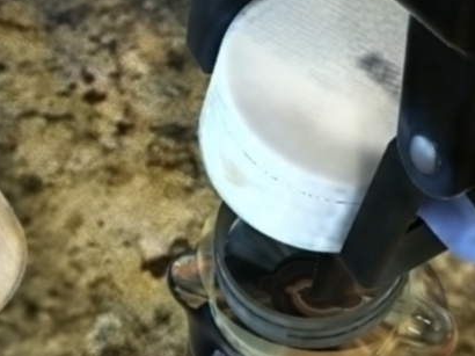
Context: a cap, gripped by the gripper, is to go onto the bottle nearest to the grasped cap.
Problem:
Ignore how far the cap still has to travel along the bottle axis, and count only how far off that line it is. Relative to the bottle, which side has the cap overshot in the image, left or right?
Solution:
Right
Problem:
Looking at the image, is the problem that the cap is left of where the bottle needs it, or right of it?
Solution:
It's right of it.
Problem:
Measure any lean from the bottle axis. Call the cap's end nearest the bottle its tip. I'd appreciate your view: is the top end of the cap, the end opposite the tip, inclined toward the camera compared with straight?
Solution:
No
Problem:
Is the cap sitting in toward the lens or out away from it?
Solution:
out
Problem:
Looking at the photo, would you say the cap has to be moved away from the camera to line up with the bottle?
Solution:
No
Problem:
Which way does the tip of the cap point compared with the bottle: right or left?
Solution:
Left
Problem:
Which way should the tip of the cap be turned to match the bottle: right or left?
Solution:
Right
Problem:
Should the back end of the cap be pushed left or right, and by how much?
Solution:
Left, 12.6°
